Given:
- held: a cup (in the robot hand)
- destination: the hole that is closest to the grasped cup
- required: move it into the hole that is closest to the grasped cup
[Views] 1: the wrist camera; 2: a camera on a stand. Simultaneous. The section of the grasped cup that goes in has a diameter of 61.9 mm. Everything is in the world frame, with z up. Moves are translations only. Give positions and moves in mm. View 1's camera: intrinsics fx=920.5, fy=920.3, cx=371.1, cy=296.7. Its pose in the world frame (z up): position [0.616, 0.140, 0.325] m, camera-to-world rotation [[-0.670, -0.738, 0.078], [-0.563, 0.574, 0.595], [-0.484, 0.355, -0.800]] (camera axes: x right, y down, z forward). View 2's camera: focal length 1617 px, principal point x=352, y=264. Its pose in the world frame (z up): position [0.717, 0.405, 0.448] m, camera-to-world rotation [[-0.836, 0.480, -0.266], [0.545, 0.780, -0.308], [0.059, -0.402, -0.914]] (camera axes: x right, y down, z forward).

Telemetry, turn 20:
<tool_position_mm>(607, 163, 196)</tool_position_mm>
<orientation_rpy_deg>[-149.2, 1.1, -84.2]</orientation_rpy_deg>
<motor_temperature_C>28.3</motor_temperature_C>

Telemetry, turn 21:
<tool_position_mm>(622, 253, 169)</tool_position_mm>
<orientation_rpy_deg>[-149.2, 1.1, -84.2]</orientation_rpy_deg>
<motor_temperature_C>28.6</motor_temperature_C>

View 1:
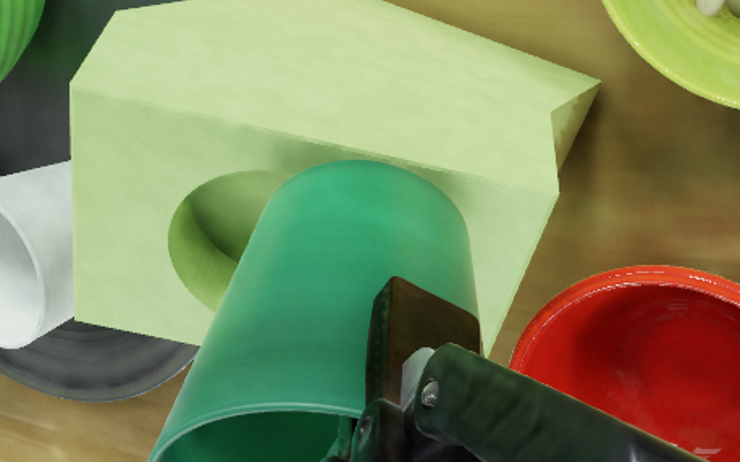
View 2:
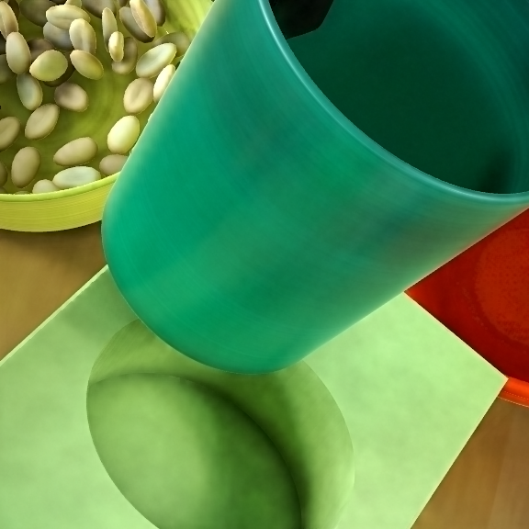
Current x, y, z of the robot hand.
(622, 253, 169)
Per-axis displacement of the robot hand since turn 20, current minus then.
(15, 90, -27)
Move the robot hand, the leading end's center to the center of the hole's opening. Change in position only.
(17, 32, -4)
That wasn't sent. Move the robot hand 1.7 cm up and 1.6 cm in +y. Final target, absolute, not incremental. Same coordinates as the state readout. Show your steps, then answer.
Now at (622, 253, 169)
Move by (0, 16, 17)
x: 622 + 0 = 622
y: 253 + 16 = 269
z: 169 + 17 = 186
Answer: (622, 269, 186)
